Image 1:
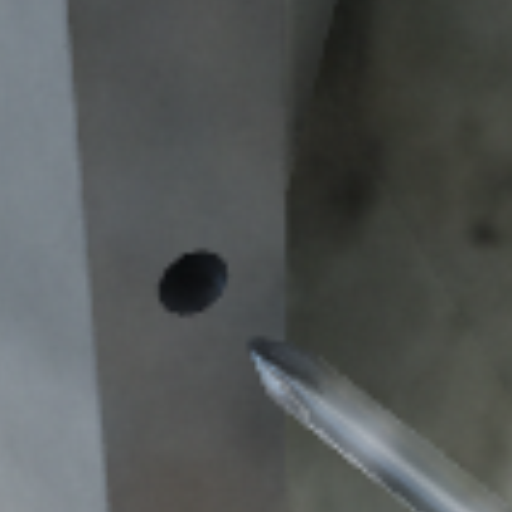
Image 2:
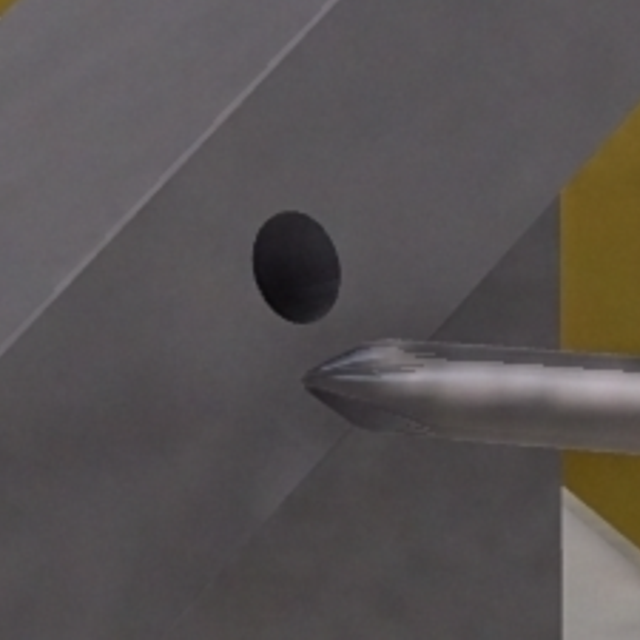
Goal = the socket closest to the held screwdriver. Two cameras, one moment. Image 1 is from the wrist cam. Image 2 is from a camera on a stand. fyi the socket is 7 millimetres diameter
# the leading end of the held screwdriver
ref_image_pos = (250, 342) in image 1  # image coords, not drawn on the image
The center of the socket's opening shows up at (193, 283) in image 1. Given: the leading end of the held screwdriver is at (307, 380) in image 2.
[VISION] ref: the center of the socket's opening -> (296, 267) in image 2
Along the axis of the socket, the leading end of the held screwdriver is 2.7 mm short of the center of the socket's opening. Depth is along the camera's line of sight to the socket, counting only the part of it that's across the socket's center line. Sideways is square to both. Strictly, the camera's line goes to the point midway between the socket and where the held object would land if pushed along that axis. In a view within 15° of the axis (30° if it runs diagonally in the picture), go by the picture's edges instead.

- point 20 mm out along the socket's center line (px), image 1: (293, 409)
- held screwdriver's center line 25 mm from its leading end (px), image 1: (430, 484)
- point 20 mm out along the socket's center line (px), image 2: (510, 211)
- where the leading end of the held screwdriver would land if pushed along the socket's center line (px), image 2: (278, 387)
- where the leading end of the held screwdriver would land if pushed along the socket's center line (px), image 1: (238, 325)
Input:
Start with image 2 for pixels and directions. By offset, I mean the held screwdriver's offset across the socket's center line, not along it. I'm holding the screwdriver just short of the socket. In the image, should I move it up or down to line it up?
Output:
up
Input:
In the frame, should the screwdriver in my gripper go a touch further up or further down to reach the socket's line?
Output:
up
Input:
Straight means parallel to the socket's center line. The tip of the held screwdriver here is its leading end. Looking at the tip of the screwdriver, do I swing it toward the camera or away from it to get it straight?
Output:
Away
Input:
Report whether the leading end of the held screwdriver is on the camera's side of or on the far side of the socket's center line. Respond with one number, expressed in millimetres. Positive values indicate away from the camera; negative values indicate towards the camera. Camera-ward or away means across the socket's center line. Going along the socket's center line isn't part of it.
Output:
-3.8
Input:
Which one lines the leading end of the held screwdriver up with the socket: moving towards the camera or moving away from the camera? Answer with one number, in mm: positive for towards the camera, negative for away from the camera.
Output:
-3.8
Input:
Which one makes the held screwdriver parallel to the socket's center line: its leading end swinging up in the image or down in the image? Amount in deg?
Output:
down, 13 deg
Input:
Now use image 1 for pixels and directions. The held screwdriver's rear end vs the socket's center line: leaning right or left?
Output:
right
